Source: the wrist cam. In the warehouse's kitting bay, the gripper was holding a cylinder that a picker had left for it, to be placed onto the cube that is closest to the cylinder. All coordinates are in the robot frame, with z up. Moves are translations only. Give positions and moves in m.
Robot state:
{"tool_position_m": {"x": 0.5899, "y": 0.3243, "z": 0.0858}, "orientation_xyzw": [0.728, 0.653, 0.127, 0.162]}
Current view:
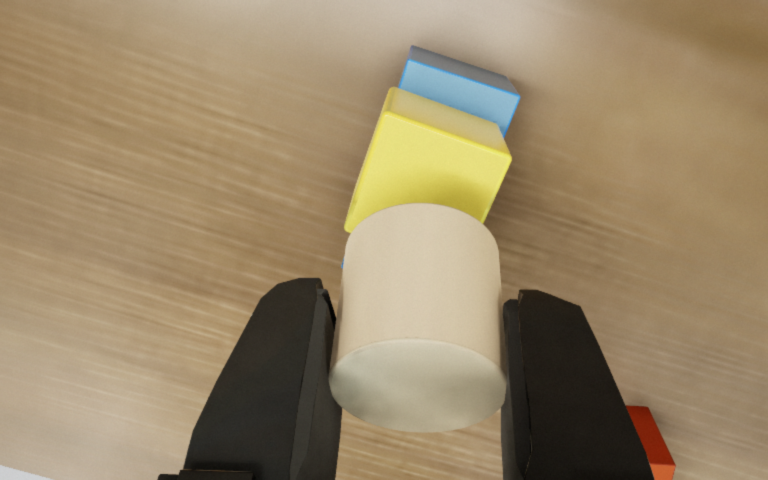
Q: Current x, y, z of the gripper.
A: {"x": 0.5899, "y": 0.3243, "z": 0.0858}

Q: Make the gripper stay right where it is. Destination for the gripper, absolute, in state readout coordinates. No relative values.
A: {"x": 0.5899, "y": 0.3243, "z": 0.0858}
